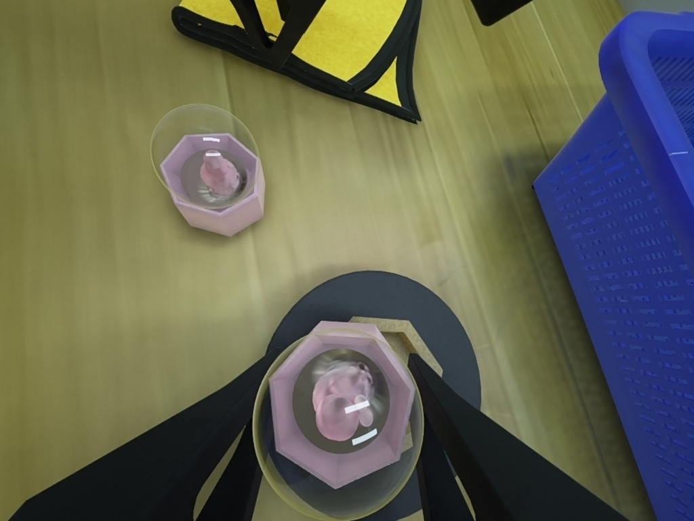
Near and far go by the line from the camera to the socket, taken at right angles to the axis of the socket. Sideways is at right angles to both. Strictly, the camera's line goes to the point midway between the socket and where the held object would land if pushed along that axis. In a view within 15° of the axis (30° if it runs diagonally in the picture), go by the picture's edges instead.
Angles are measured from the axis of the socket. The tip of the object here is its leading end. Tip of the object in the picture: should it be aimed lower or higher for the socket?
lower
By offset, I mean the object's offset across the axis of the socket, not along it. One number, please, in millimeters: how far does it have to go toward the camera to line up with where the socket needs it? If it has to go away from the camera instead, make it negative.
-18.8 mm
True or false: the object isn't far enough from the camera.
True
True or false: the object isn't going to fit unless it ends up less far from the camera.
False
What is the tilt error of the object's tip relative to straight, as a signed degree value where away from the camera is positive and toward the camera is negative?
+13°
